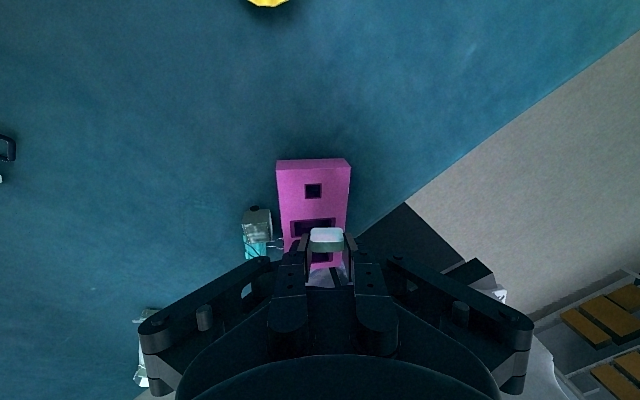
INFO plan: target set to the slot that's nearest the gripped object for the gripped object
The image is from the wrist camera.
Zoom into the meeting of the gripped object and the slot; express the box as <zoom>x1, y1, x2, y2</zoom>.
<zoom>270, 190, 380, 300</zoom>
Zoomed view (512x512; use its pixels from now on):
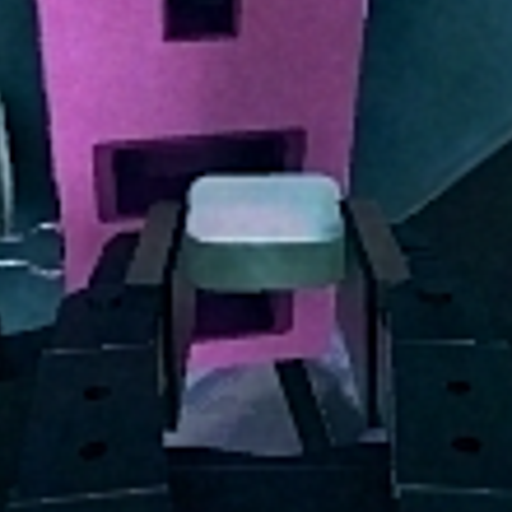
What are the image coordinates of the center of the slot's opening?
(200, 175)
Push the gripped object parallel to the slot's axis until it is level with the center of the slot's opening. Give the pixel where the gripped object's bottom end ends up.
(256, 172)
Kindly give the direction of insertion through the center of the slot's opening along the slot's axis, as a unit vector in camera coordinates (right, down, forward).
[-0.15, -0.50, 0.85]
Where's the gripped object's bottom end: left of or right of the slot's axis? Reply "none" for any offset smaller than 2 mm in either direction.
right
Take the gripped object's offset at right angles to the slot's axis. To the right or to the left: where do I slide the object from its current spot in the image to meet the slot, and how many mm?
To the left, 10.5 mm
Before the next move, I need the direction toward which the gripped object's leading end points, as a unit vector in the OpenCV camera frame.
[0.03, -0.33, 0.94]
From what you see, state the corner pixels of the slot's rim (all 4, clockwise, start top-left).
(111, 148), (287, 135), (283, 200), (115, 214)
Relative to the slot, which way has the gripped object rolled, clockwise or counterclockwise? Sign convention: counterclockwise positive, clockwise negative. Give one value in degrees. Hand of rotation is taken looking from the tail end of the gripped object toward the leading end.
2.0
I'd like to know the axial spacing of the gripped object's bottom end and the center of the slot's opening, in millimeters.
7.7 mm
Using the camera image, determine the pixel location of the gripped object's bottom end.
(263, 198)
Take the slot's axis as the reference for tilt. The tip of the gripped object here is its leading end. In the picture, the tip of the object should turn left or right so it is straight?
left
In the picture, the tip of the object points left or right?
right
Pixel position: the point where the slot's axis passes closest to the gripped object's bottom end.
(206, 201)
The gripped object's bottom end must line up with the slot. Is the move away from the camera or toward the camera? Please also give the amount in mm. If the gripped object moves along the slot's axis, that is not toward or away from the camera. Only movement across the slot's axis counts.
toward, 2.6 mm
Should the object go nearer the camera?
Yes
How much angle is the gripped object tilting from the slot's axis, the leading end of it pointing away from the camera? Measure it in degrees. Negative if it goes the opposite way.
12.8
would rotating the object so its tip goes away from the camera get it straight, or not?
no
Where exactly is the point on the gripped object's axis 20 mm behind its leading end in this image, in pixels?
(264, 259)
